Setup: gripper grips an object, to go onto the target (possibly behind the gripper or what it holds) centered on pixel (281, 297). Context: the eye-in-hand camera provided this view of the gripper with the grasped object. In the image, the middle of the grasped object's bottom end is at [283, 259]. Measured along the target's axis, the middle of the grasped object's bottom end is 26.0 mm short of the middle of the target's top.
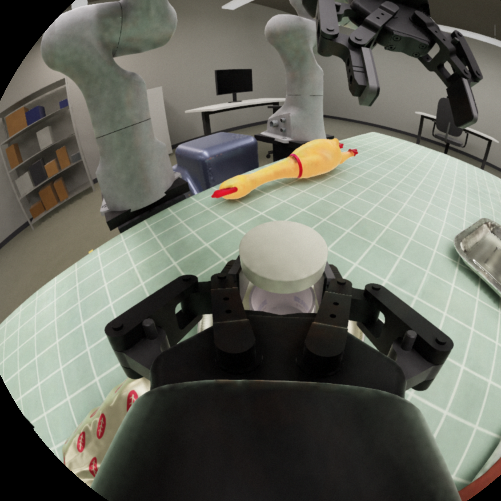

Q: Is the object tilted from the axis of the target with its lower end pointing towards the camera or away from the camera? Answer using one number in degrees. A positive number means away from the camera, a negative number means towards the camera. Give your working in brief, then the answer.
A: If it were straight, the object would be seen about 45° from end-on
It's seen about 45° from end-on
Its upper end leans 45 - 45 = 0°
Answer: 0

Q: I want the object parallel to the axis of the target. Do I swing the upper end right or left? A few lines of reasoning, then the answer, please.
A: Lower end at [283, 259]
10 mm back along its center line: [283, 247]
If it were straight, that would be at [282, 247]
The difference has a component of 1.0 px right
At about 1.69 px/mm, that's 1.0 / 1.69 = 0.6 mm
Its upper end leans asin(0.6 / 10) = 3° that way, so its lower end points left
Answer: left

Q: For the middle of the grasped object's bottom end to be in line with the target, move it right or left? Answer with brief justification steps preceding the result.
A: Lower end at [283, 259], target at [281, 297]
Gap along the axis ≈ 26.0 mm
Pushed straight on, it lands at [283, 285]
Its miss has a component of 2.5 px right
Scale that way ≈ 1.45 px/mm
Offset = 2.5 / 1.45 = 1.7 mm
Answer: left

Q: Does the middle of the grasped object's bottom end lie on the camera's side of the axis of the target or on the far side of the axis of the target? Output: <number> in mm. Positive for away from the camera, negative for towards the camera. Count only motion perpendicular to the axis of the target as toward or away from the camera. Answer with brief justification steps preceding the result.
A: Lower end at [283, 259], target at [281, 297]
Gap along the axis ≈ 26.0 mm
Pushed straight on, it lands at [283, 285]
Its miss has a component of 11.8 px away from the camera
Scale that way ≈ 1.14 px/mm
Offset = 11.8 / 1.14 = 10.4 mm
Answer: 10.4
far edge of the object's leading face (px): [282, 233]
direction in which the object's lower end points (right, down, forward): [-0.05, 0.77, 0.63]
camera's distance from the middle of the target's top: 15.0 cm
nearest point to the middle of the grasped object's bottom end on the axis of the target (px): [280, 271]
